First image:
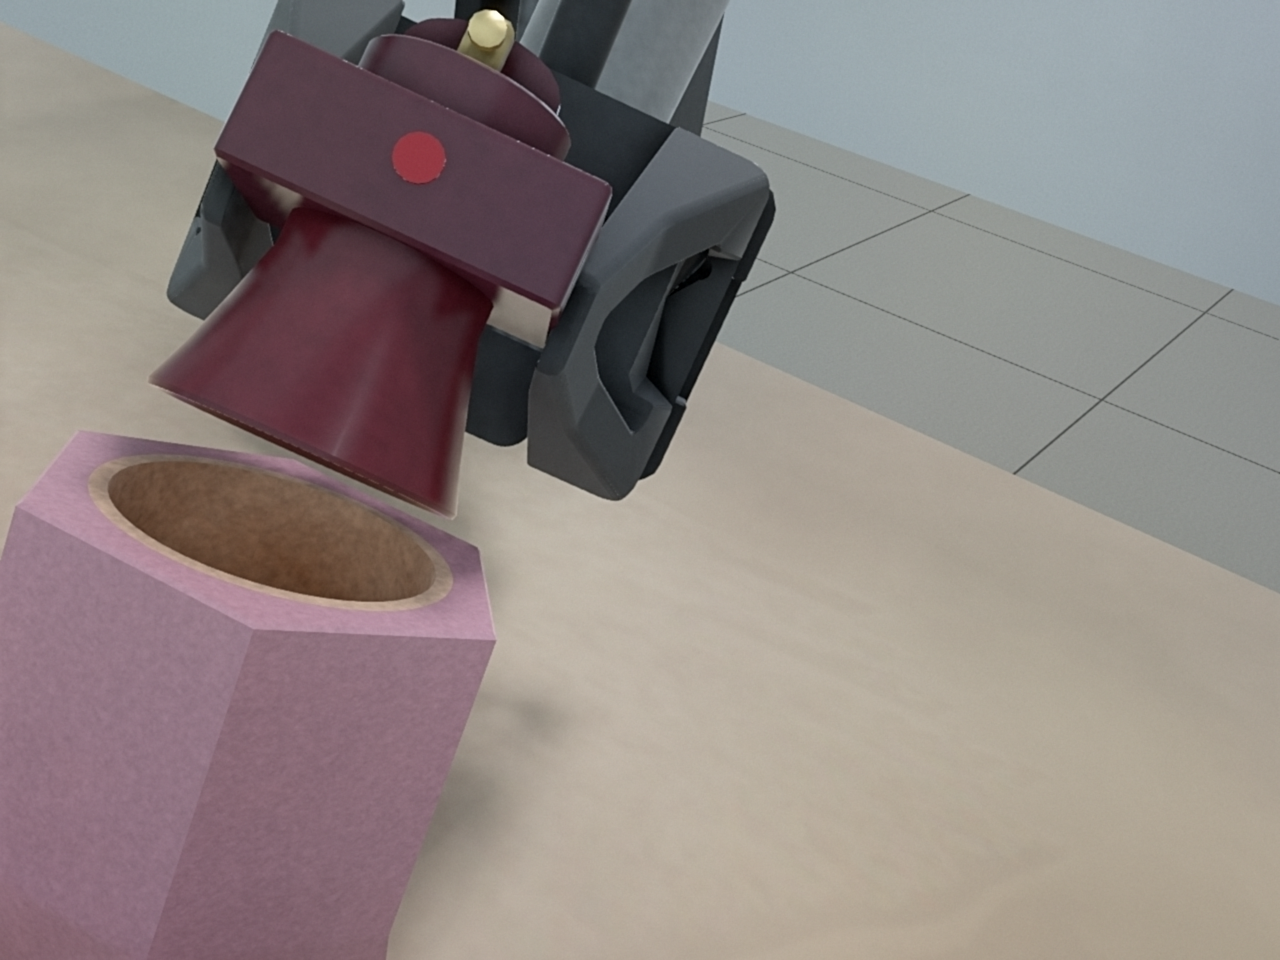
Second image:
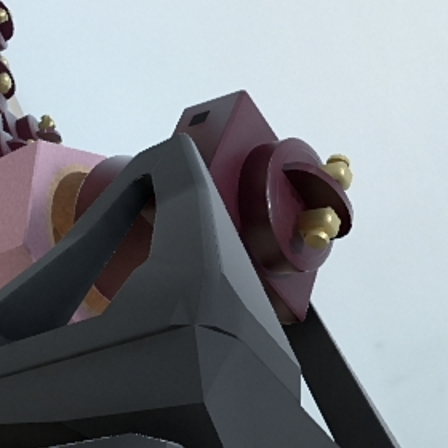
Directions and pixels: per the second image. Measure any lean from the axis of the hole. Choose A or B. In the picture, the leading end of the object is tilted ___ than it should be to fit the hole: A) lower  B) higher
B
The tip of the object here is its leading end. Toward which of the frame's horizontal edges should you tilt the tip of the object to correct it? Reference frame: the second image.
Toward the bottom edge
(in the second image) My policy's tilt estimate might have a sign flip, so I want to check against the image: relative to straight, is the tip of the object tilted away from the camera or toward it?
The tip is tilted away from the camera.
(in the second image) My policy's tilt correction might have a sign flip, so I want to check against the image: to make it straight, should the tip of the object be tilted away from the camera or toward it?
The tip should be tilted toward the camera.
